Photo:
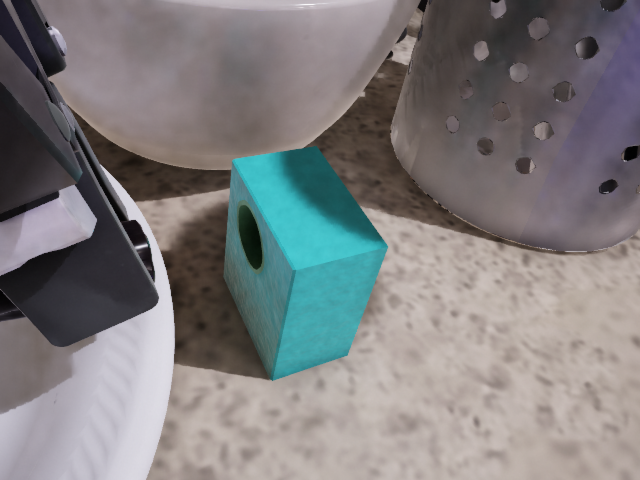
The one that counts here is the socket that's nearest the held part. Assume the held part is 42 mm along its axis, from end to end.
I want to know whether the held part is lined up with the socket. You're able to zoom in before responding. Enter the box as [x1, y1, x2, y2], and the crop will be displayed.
[110, 100, 350, 340]
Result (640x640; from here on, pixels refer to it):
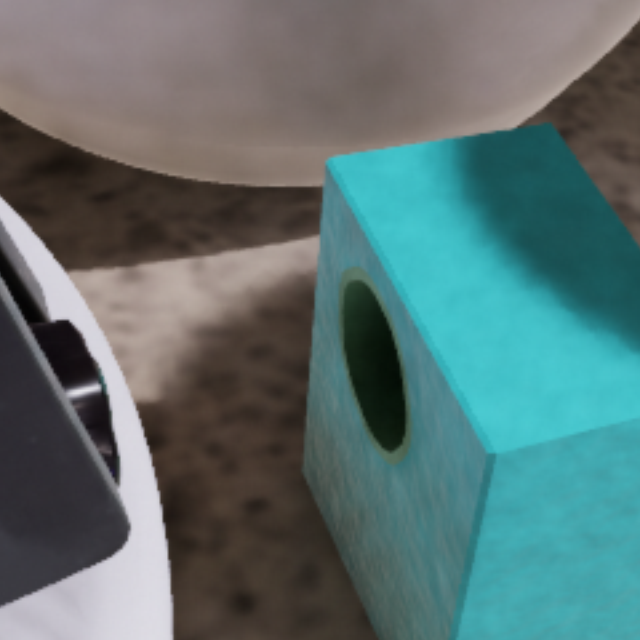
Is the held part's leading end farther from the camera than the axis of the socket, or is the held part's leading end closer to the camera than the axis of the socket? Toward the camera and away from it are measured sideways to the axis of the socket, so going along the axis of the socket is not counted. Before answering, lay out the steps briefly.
Leading end at x=100, y=416, socket at x=372, y=365
Gap along the axis ≈ 27.9 mm
Pushed straight in, it lands at x=415, y=347
Its miss has a component of 46.1 px closer to the camera
Scale that way ≈ 3.39 px/mm
Offset = 46.1 / 3.39 = 13.6 mm
Answer: closer
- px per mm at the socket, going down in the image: 10.2
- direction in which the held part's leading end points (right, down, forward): [0.89, -0.16, 0.43]
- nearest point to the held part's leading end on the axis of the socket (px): x=82, y=429
